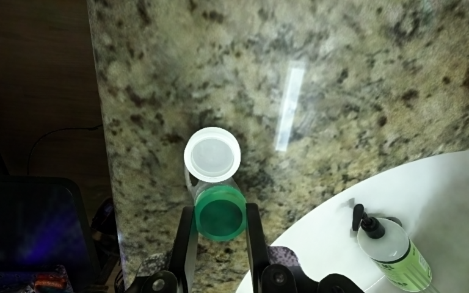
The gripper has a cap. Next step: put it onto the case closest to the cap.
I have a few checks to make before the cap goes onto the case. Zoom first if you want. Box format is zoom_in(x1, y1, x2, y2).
zoom_in(190, 160, 290, 260)
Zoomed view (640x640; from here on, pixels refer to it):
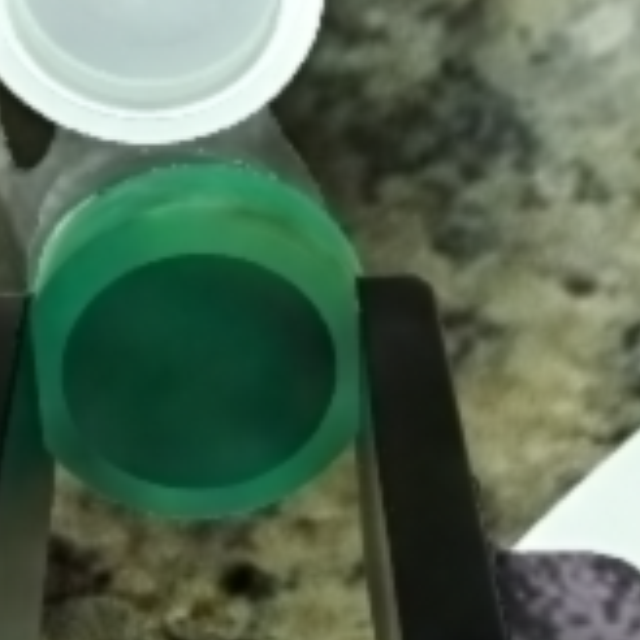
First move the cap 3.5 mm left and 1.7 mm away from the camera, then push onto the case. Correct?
Not yet. Swing the cap's tail end 7° away from the camera, pivoting on its leading end. Then make that move, and push it straight on.
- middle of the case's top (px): [165, 285]
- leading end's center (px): [200, 313]
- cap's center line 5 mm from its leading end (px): [200, 346]
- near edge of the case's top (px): [171, 167]
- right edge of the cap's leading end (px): [366, 318]
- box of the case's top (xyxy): [25, 168, 305, 393]
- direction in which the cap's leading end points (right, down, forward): [-0.06, -0.28, 0.96]
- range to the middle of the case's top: 13.0 cm
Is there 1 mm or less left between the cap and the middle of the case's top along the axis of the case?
no
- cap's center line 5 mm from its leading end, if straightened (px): [199, 351]
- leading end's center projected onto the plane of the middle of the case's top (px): [202, 272]
